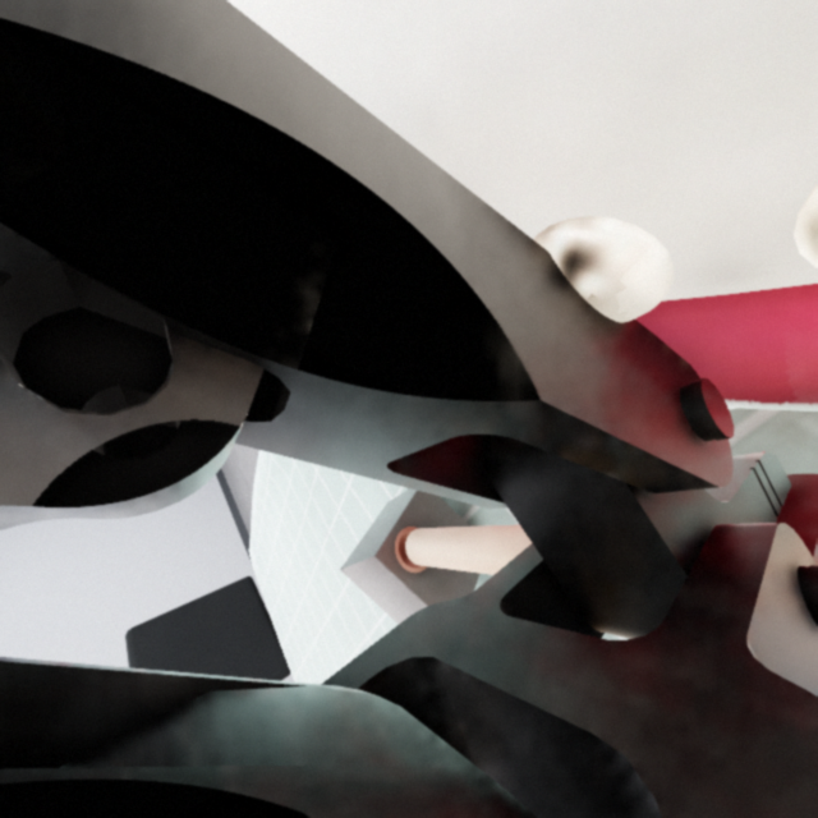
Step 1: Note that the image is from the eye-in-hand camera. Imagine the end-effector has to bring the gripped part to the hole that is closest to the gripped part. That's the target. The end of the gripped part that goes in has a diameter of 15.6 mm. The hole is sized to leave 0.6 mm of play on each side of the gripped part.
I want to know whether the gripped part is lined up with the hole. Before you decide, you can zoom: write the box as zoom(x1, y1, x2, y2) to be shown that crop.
zoom(360, 480, 490, 610)
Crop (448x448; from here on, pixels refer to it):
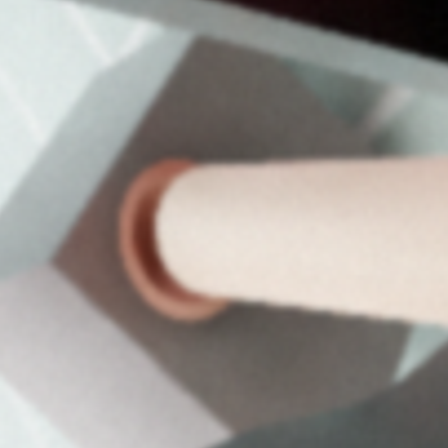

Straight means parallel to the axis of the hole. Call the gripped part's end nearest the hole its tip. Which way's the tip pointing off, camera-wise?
Away from the camera.

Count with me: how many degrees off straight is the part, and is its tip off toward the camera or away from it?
4 degrees, away from the camera.

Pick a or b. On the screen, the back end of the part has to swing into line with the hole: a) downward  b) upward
b

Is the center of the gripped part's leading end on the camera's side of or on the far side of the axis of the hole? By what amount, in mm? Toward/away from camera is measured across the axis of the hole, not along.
Camera's side, 2.7 mm

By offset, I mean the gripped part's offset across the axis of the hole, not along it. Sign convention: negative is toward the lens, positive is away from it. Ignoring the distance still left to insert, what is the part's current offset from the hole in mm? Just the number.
-2.7

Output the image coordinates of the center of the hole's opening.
(184, 237)

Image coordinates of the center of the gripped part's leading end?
(196, 228)

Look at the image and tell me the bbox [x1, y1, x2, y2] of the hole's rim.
[132, 175, 234, 303]

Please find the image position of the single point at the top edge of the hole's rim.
(165, 176)

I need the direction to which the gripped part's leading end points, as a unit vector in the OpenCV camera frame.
[-0.51, 0.31, 0.80]

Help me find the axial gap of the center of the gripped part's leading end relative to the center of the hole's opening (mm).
7.3 mm

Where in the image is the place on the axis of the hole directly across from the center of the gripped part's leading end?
(213, 226)
